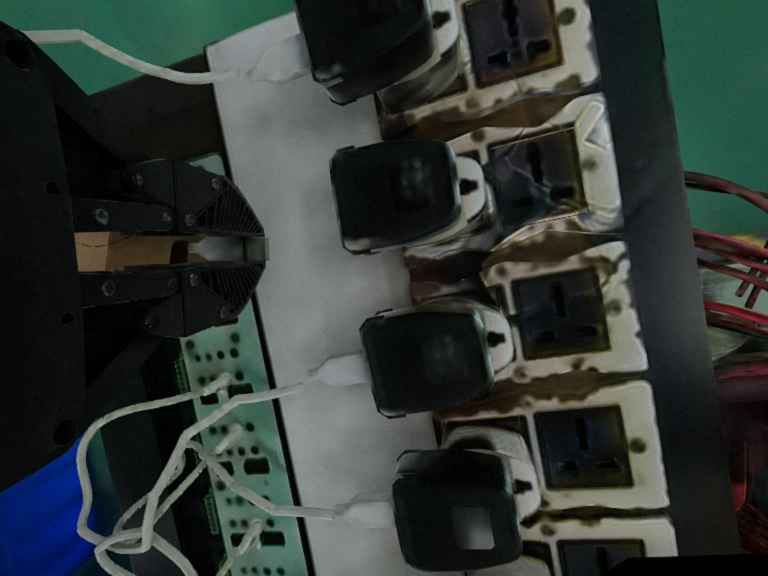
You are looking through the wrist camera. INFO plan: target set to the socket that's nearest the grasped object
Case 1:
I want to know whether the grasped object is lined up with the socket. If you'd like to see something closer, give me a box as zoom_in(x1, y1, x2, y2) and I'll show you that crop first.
zoom_in(130, 170, 300, 340)
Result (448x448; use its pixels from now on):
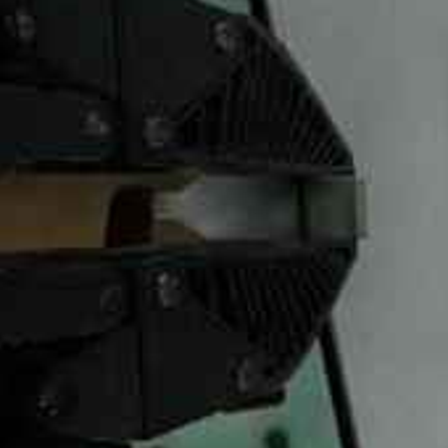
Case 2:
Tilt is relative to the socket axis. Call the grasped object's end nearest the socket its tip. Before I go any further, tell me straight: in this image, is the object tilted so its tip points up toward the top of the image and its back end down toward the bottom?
No
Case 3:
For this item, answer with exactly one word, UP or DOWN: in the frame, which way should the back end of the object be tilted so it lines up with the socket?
DOWN
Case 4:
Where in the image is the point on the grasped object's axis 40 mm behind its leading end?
(347, 208)
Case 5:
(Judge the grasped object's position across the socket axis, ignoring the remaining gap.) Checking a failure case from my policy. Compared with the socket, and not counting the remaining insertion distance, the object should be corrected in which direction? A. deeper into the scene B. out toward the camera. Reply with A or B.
B
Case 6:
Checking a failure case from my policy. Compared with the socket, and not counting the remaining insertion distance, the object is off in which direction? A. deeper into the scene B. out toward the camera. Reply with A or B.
A
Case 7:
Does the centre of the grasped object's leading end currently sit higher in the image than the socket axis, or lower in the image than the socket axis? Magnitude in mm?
Higher, 7.4 mm
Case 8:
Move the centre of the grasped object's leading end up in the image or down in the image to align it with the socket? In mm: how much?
Down, 7.4 mm
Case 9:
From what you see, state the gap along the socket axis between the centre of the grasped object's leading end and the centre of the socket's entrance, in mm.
2.4 mm
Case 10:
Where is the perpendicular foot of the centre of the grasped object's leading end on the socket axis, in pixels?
(139, 238)
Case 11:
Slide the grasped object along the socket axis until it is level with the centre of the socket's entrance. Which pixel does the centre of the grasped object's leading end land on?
(148, 203)
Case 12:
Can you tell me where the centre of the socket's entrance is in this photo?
(128, 235)
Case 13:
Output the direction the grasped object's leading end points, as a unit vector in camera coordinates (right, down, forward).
[-0.99, -0.03, 0.12]
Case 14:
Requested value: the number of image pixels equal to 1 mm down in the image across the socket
5.0
